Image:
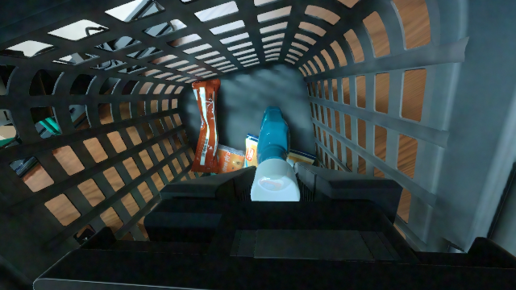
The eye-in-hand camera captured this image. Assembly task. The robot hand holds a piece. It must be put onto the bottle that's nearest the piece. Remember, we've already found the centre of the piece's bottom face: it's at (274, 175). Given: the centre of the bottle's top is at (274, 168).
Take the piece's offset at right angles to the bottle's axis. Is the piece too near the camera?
Yes
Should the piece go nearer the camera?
No
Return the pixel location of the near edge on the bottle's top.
(273, 156)
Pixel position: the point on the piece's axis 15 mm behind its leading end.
(274, 187)
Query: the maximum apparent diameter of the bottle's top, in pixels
27
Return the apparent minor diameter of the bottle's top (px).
23
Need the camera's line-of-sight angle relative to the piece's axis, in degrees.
32.3
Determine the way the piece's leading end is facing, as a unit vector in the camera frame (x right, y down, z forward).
[0.08, -0.37, 0.93]
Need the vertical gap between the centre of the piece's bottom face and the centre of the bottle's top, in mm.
20
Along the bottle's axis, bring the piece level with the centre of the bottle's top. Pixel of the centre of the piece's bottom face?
(273, 164)
